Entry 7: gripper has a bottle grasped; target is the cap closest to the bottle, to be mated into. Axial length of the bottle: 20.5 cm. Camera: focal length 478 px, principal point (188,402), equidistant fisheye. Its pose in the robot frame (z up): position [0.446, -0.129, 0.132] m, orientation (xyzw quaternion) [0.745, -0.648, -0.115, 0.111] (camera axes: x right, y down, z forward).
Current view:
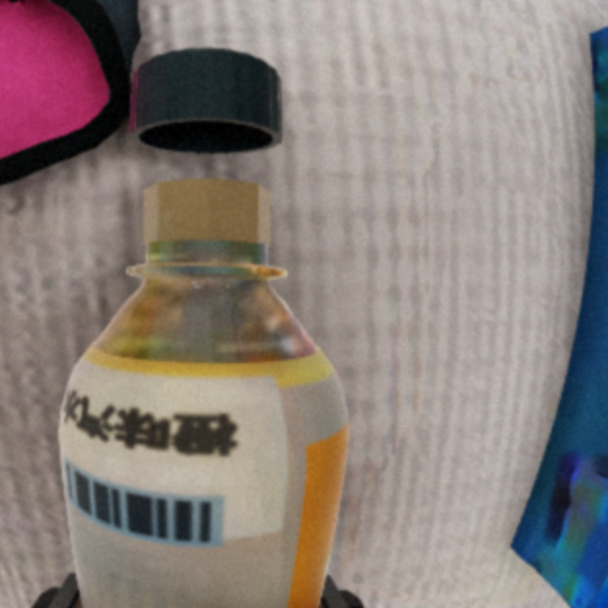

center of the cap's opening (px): (206,138)
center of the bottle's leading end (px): (207,190)
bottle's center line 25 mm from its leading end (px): (206,309)
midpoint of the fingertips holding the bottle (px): (199,607)
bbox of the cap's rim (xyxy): [139, 121, 273, 152]
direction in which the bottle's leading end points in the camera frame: [0.01, -0.96, -0.26]
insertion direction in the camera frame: [0.01, -0.95, -0.30]
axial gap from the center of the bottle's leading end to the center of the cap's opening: 11.3 mm
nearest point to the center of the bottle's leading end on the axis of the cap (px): (205,190)
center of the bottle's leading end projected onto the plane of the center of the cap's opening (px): (207,138)

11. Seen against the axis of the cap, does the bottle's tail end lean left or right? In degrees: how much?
0.3° right

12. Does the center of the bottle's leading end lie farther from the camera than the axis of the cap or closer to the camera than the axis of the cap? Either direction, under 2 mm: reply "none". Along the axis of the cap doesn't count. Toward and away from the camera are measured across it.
none

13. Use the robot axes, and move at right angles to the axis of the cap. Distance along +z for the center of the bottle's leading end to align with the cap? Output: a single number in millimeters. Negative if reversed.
-0.1

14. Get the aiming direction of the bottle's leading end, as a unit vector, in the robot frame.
[0.99, 0.13, -0.05]

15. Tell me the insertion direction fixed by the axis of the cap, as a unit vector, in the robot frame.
[0.99, 0.12, -0.02]

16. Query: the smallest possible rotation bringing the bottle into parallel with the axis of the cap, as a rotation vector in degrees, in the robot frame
[0, -2, 0]
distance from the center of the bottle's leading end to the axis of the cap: 0.4 mm
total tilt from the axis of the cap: 2.2°
